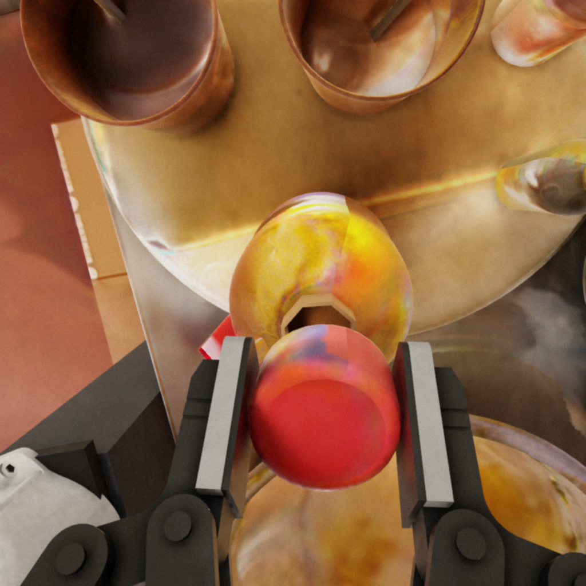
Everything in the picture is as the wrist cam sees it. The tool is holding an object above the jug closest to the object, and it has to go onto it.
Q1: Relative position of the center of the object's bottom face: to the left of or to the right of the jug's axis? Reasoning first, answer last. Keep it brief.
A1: Leading end at (324, 383), jug at (319, 339)
Gap along the axis ≈ 50.8 mm
Pushed straight on, it lands at (323, 333)
Its miss has a component of 4.2 px right
Scale that way ≈ 2.68 px/mm
Offset = 4.2 / 2.68 = 1.6 mm
Answer: Right

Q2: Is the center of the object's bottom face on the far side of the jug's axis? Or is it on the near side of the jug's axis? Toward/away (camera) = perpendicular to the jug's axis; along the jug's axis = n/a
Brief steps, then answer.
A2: Leading end at (324, 383), jug at (319, 339)
Gap along the axis ≈ 50.8 mm
Pushed straight on, it lands at (323, 333)
Its miss has a component of 6.1 px to the near side
Scale that way ≈ 2.58 px/mm
Offset = 6.1 / 2.58 = 2.4 mm
Answer: Near side

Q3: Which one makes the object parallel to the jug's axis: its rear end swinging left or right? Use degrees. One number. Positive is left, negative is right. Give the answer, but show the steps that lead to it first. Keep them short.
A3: Leading end at (324, 383)
20 mm back along its center line: (324, 428)
If it were straight, that would be at (325, 416)
The difference has a component of 1.4 px left
At about 4.37 px/mm, that's 1.4 / 4.37 = 0.3 mm
Its rear end leans asin(0.3 / 20) = 1° that way, so its leading end points right
Answer: -1

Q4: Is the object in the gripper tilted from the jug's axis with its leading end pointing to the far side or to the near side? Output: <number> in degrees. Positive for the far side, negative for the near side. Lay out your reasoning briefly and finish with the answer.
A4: Leading end at (324, 383)
20 mm back along its center line: (324, 428)
If it were straight, that would be at (325, 416)
The difference has a component of 12.4 px to the far side
At about 4.07 px/mm, that's 12.4 / 4.07 = 3.0 mm
Its rear end leans asin(3.0 / 20) = 9° that way, so its leading end points to the near side
Answer: -9
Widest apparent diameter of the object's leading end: 133 px
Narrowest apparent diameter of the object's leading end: 116 px
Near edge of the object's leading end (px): (324, 322)
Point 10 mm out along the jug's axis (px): (319, 347)
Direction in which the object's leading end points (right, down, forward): [0.07, -0.33, 0.94]
